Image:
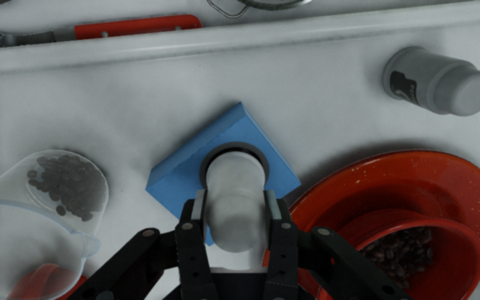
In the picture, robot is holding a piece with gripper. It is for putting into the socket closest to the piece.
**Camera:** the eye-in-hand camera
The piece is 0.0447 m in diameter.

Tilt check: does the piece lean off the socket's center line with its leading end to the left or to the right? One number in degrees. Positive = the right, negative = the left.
5

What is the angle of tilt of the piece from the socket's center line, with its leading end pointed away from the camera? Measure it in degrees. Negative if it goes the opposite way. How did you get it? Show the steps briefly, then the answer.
If it were straight, the piece would be seen about 31° from end-on
It's seen about 26° from end-on
Its back end leans 31 - 26 = 5° nearer to the camera, so its leading end points further from the camera
=> 5

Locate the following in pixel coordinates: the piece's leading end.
x=235, y=178

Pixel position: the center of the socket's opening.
x=234, y=173

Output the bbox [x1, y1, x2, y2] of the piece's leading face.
[206, 150, 264, 203]

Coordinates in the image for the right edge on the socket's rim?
x=263, y=167

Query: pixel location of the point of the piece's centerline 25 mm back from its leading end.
x=235, y=193

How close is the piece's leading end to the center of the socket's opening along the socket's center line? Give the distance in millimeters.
5.3 mm

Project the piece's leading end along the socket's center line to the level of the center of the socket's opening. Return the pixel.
x=234, y=174
